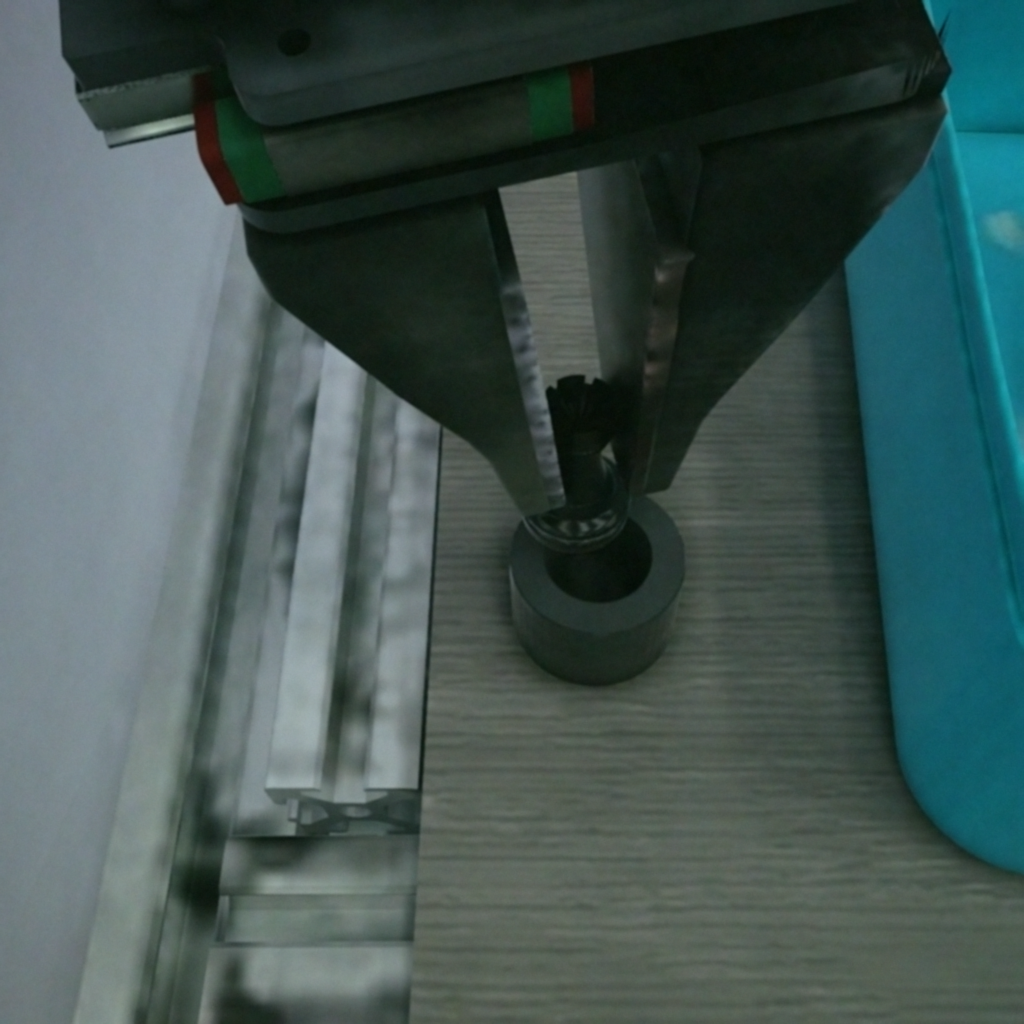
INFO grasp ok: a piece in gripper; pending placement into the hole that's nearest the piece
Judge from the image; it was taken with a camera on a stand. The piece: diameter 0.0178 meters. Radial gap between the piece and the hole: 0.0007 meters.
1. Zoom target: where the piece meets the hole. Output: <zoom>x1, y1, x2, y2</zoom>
<zoom>370, 370, 750, 750</zoom>
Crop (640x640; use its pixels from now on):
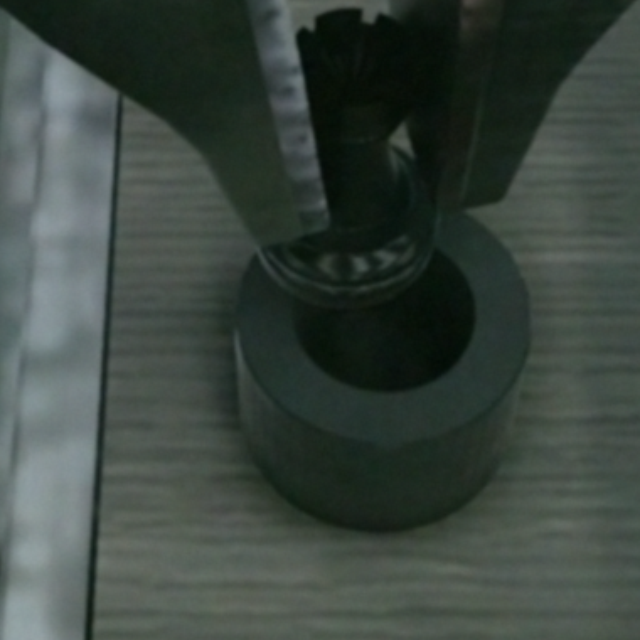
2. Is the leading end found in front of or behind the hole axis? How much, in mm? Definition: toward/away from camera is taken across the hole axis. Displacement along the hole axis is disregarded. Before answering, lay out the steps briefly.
Leading end at (344, 236), hole at (383, 310)
Gap along the axis ≈ 16.6 mm
Pushed straight in, it lands at (340, 320)
Its miss has a component of 12.8 px toward the viewer
Scale that way ≈ 8.31 px/mm
Offset = 12.8 / 8.31 = 1.5 mm
Final answer: 1.5 mm in front
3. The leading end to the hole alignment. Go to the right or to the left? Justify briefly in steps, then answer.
Leading end at (344, 236), hole at (383, 310)
Gap along the axis ≈ 16.6 mm
Pushed straight in, it lands at (340, 320)
Its miss has a component of 42.3 px to the left
Scale that way ≈ 9.58 px/mm
Offset = 42.3 / 9.58 = 4.4 mm
Final answer: right
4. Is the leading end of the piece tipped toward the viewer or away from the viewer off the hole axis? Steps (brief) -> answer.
If it were straight, the piece would be seen about 32° from end-on
It's seen about 34° from end-on
Its top leans 34 - 32 = 2° away from the viewer, so its leading end points toward the viewer
Final answer: toward
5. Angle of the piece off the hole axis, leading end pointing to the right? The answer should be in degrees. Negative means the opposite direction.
0
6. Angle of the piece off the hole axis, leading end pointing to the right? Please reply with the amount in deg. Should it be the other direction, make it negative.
0
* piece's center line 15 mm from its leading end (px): (348, 142)
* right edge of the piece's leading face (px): (434, 241)
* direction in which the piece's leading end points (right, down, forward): [0.02, 0.56, 0.83]
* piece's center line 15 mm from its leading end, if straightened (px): (347, 147)
